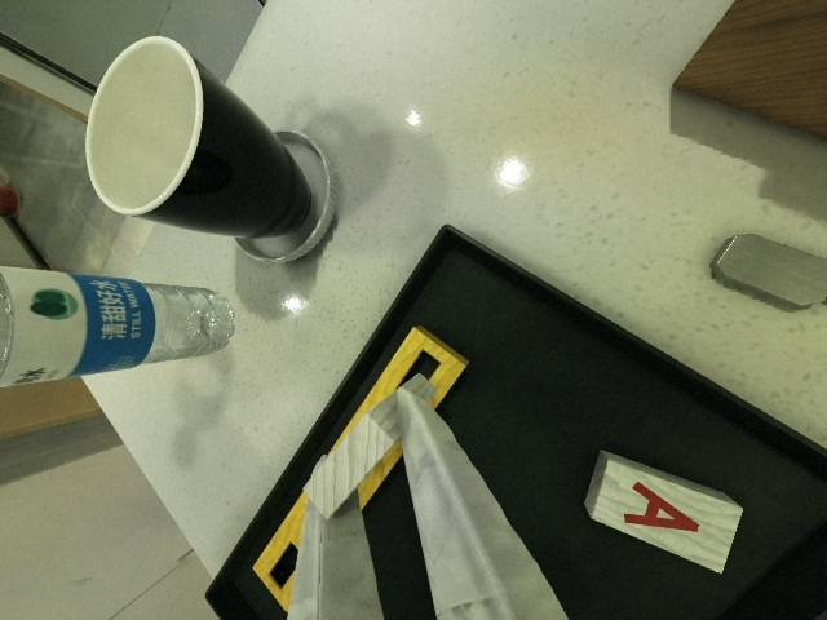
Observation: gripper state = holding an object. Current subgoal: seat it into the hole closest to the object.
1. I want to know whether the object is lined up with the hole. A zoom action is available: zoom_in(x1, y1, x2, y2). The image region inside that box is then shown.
zoom_in(300, 350, 470, 520)
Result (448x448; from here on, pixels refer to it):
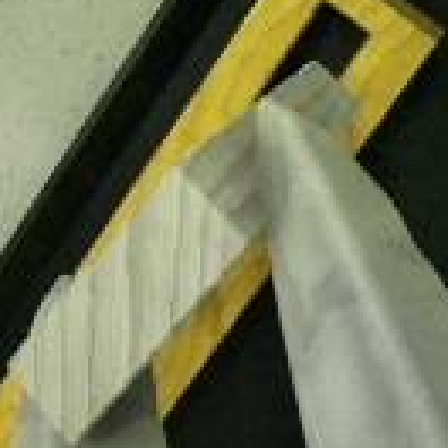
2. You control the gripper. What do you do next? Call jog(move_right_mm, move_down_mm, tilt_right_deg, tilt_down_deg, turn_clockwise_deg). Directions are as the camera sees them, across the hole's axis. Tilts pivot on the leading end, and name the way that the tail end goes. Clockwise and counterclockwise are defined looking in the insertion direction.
jog(-7.1, -4.2, 0, 0, -5)
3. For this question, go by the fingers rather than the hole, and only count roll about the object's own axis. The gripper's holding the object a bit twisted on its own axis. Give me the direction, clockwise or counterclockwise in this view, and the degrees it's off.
Counterclockwise, 12°
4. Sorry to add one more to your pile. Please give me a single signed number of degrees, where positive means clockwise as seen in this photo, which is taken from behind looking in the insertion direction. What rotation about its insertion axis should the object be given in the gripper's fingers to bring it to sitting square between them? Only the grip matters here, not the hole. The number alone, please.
12
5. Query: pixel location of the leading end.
(282, 147)
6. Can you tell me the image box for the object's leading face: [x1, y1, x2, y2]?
[206, 57, 364, 234]
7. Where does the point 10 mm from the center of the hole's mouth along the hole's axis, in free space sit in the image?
(291, 86)
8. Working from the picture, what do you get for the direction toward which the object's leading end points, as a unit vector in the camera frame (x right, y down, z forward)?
[0.30, 0.02, 0.95]
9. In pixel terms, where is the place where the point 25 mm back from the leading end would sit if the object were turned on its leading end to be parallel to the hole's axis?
(229, 200)
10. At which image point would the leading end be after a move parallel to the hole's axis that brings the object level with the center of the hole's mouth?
(333, 96)
